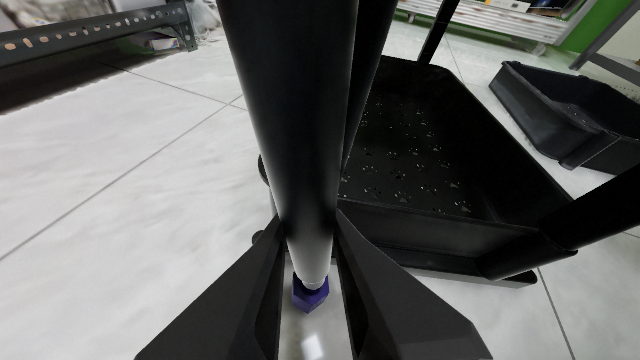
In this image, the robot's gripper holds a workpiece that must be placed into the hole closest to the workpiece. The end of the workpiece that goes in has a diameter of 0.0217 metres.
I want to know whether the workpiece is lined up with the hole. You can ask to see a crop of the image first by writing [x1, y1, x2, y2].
[280, 240, 380, 340]
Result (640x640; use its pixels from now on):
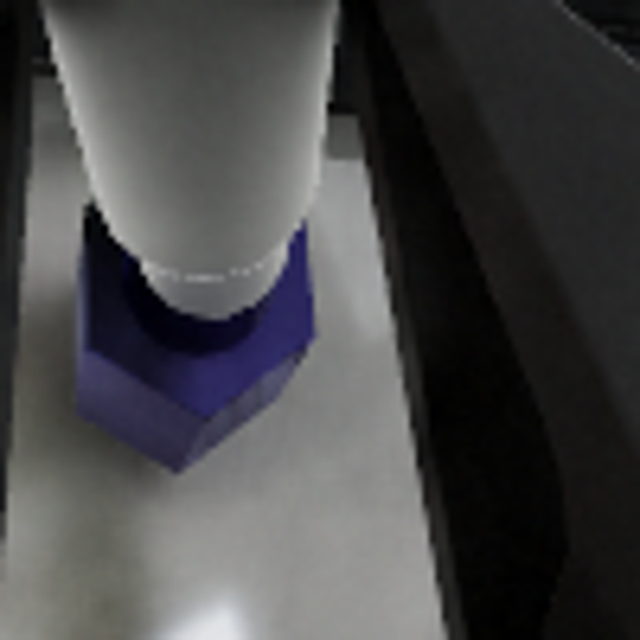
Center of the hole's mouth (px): [199, 269]
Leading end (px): [213, 236]
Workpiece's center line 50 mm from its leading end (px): [201, 108]
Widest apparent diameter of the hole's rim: 165 px
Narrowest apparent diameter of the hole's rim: 154 px
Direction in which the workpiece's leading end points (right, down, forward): [0.00, 0.65, 0.76]
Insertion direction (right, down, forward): [-0.13, 0.66, 0.73]

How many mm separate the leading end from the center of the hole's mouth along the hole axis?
Can't tell exactly at this size: roughly 5 to 28 mm. A closer look would help.
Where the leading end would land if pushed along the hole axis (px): [201, 269]

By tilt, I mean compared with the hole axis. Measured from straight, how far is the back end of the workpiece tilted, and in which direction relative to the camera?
4°, toward the camera

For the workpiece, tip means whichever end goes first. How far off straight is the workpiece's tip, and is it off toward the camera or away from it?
4°, away from the camera

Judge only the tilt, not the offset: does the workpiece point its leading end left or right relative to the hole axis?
Right

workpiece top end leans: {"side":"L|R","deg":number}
{"side":"L","deg":7}
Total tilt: 8°
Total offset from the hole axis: 0 mm
